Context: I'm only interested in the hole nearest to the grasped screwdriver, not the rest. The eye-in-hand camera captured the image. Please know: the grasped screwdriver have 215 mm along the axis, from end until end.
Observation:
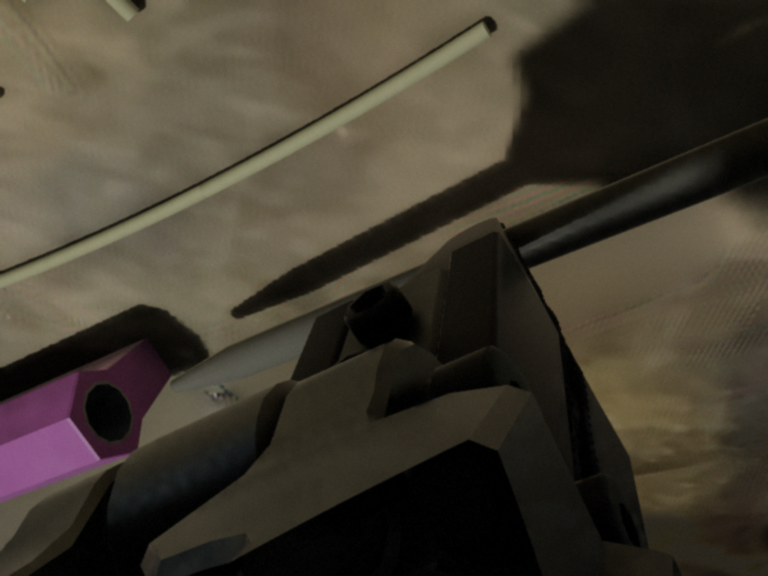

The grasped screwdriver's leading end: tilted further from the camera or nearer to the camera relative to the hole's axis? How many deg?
Further, 8°
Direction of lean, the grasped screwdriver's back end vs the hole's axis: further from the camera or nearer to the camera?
Nearer
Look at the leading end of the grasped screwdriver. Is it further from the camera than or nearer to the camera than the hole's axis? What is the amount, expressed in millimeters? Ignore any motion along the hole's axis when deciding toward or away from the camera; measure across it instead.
Further, 3.0 mm
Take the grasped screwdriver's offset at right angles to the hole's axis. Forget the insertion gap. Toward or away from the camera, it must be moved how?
Toward the camera
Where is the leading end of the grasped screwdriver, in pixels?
(175, 386)
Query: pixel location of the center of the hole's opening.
(109, 412)
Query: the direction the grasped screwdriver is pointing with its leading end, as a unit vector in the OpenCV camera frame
[-0.80, 0.33, 0.49]
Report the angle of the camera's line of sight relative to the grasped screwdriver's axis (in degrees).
44°
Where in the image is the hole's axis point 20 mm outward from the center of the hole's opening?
(198, 376)
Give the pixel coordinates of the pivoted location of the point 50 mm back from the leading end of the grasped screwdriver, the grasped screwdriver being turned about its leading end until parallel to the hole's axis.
(434, 282)
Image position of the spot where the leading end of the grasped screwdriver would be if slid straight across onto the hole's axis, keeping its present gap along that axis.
(164, 390)
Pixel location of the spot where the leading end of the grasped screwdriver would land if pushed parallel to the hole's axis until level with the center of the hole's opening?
(120, 408)
